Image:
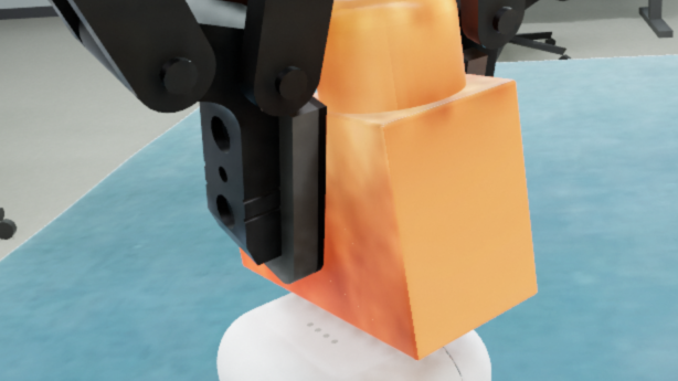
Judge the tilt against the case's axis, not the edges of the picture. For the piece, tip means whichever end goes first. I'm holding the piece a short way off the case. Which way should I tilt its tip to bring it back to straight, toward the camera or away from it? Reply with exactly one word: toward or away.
away
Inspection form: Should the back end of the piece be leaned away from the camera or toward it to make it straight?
The back end should be leaned 3° toward the camera.
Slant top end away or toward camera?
toward
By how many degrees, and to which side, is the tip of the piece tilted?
3° to the right
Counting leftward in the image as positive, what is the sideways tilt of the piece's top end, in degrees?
3°
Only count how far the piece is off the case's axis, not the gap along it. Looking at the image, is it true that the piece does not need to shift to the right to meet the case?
Yes
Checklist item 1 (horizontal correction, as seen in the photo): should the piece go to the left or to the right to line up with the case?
Left
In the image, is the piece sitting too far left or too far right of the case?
Right
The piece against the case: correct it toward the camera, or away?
away
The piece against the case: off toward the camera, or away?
toward the camera
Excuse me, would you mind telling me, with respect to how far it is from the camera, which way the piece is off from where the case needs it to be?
Too near the camera
